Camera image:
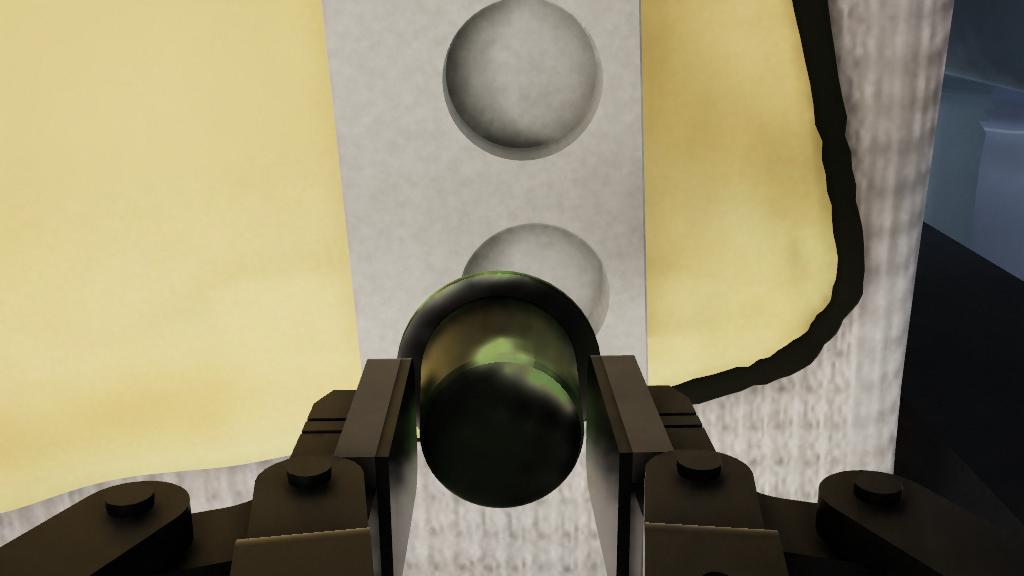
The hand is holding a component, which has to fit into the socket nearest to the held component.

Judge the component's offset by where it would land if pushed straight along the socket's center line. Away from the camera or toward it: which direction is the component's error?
Toward the camera.

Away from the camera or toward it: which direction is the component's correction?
Away from the camera.

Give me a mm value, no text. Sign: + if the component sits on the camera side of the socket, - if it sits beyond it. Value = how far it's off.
12

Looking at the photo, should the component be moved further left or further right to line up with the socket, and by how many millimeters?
Further right, 8 mm
